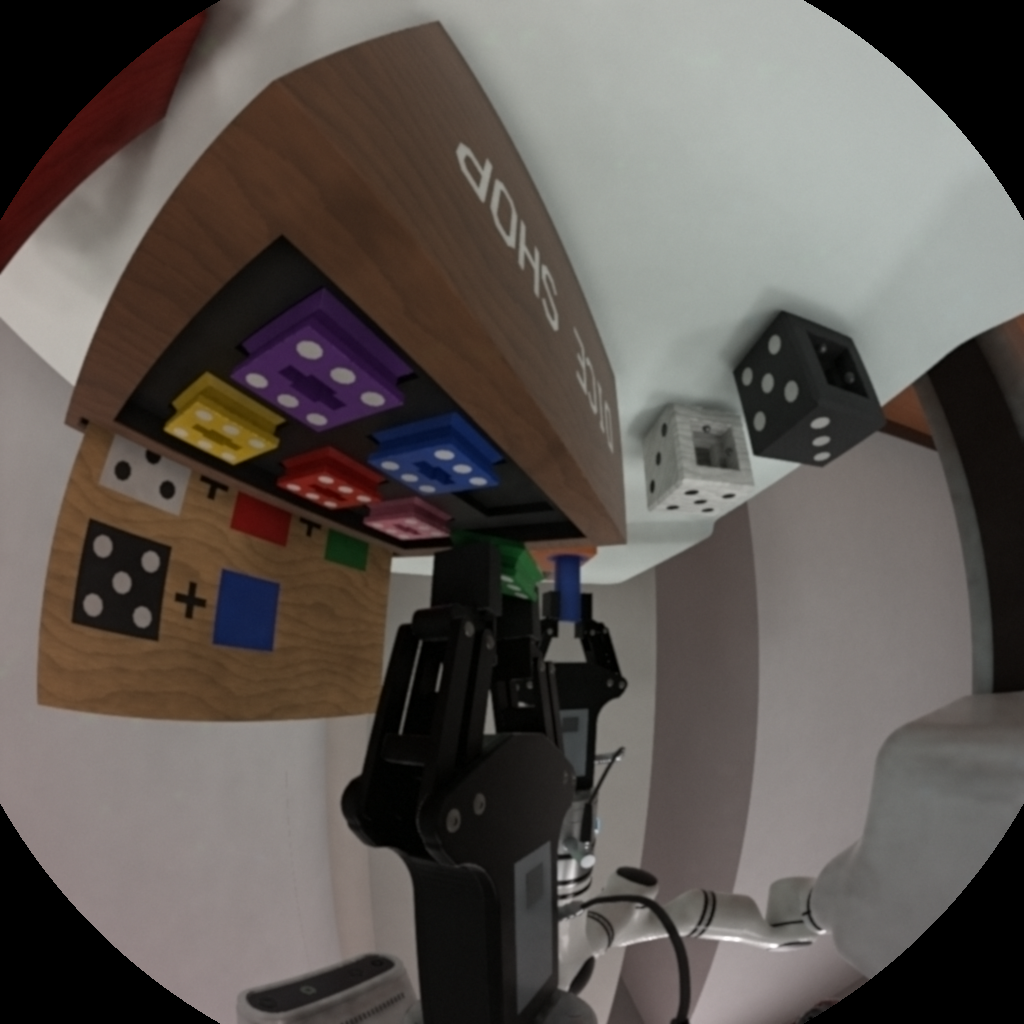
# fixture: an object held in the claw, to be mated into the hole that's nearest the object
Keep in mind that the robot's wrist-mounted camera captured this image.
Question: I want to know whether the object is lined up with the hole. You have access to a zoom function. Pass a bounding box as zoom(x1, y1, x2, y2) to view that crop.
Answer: zoom(380, 420, 590, 630)
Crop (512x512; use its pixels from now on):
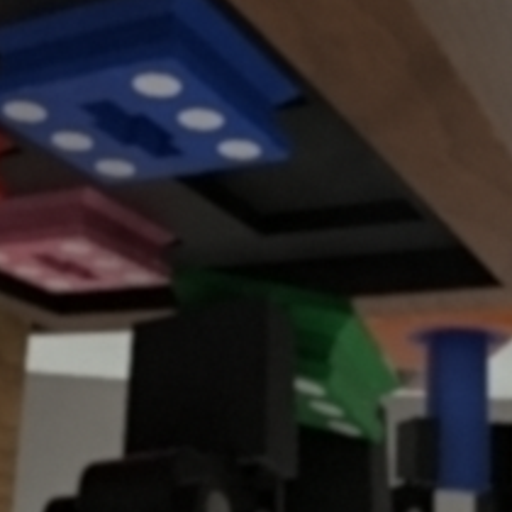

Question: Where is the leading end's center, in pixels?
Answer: (296, 318)

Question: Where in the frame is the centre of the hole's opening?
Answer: (304, 199)

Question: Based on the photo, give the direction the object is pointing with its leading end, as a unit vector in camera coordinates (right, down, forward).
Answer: [0.32, -0.87, 0.38]

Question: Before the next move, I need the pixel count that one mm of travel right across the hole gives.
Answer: 7.0

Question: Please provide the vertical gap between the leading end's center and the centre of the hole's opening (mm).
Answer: 18 mm

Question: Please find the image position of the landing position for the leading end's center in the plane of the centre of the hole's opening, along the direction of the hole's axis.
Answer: (303, 188)

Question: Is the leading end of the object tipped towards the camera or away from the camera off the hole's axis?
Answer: Away

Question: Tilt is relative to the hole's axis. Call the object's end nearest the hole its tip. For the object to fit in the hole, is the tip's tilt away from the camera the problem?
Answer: Yes

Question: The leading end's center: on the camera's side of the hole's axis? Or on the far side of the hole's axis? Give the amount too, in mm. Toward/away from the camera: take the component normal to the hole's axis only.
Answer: Camera's side, 4 mm

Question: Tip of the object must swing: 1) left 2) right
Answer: 1

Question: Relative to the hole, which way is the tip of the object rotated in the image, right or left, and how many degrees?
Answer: Right, 16.3 degrees

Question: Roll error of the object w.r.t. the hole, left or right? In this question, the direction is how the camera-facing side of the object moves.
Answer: Right

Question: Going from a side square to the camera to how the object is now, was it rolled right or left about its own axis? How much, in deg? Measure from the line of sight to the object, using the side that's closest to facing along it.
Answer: Left, 25.2°
